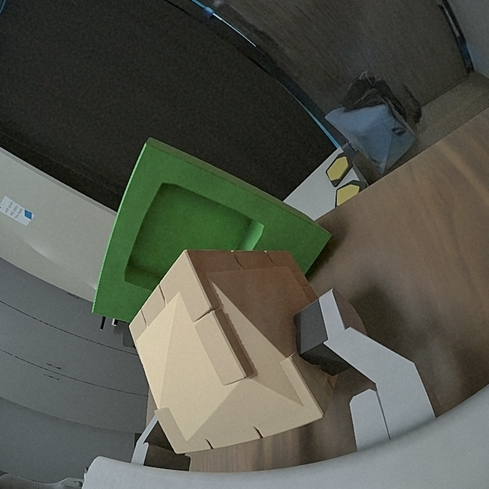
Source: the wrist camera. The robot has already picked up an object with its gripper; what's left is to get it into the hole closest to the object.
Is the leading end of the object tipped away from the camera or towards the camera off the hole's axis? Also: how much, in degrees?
towards, 29°

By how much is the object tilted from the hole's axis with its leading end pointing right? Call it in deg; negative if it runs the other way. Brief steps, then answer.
Leading end at (208, 289)
50 mm back along its center line: (265, 400)
If it were straight, that would be at (247, 401)
The difference has a component of 20.8 px right
At about 3.08 px/mm, that's 20.8 / 3.08 = 6.8 mm
Its back end leans asin(6.8 / 50) = 8° that way, so its leading end points left
Answer: -8

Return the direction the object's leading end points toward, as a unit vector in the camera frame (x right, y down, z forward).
[-0.45, -0.79, 0.42]

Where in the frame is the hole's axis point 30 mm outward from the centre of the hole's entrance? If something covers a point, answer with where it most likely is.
(202, 291)

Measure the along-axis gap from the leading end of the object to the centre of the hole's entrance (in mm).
29.5 mm

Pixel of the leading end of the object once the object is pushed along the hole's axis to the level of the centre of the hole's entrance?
(197, 252)
